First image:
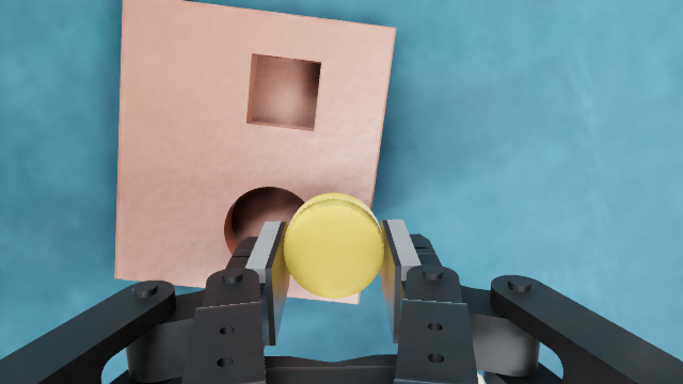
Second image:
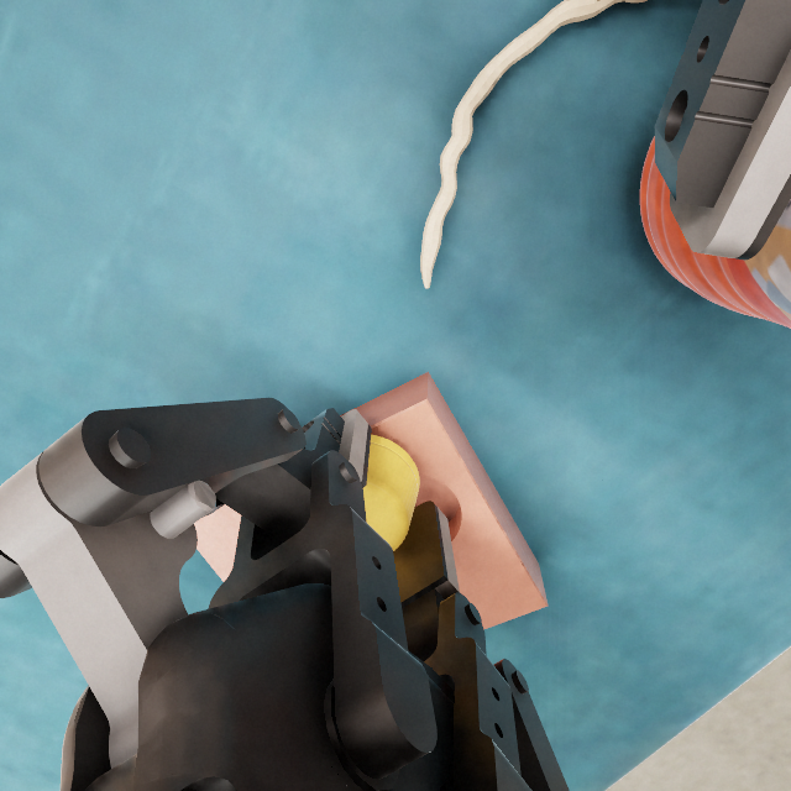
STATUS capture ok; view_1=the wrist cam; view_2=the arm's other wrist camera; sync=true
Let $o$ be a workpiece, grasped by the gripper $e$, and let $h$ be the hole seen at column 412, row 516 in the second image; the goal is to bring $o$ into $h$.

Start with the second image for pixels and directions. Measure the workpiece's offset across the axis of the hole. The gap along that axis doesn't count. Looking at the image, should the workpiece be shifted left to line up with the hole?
No
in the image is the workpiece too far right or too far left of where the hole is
too far left
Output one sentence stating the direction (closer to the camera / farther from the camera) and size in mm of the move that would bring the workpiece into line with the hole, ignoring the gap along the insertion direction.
Move it 16.3 mm farther from the camera.
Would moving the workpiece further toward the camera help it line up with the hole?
No
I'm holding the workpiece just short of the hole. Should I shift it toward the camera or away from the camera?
I should shift it away from the camera.
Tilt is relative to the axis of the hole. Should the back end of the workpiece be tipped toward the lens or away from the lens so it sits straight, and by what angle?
Toward the lens, 5°
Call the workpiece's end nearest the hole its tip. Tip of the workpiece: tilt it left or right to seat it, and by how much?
Left by 5°
